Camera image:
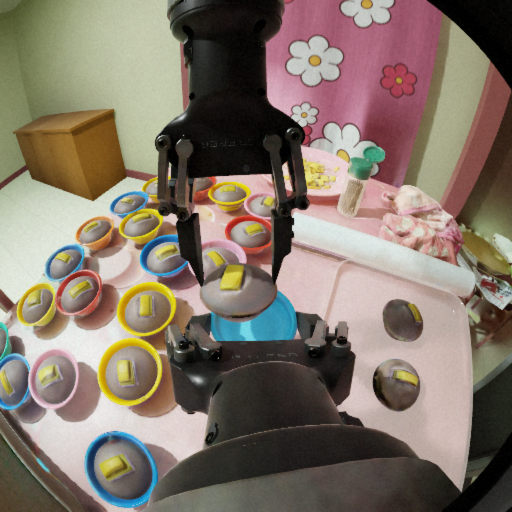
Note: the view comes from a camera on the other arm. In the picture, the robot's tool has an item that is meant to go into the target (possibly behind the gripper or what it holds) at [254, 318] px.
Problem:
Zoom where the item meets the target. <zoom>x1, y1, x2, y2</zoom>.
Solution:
<zoom>160, 230, 340, 410</zoom>
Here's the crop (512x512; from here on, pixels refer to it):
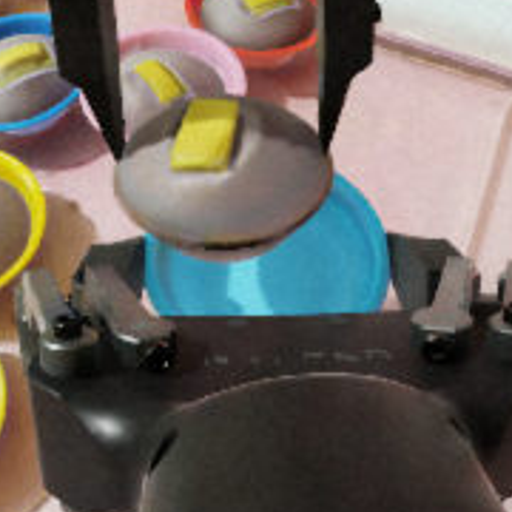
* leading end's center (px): [227, 213]
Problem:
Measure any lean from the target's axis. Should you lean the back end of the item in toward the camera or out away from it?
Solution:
toward
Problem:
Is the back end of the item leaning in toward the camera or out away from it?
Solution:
away
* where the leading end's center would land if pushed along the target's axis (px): [228, 229]
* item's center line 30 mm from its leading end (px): [221, 134]
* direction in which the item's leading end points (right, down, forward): [0.02, 0.83, 0.55]
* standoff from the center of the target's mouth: 9.3 mm
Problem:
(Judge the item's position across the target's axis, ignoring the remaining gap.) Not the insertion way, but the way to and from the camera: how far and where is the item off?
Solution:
7.0 mm too far from the camera
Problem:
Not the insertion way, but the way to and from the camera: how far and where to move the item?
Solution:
7.0 mm closer to the camera
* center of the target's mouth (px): [267, 250]
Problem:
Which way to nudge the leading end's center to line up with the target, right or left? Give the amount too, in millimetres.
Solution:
right, 12.2 mm
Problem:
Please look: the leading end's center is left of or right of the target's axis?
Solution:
left
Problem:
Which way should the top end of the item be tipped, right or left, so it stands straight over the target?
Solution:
It should be tipped right.
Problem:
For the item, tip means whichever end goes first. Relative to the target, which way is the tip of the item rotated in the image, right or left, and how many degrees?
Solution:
Right, 4 degrees
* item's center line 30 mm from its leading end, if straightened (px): [227, 151]
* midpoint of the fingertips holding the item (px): [224, 162]
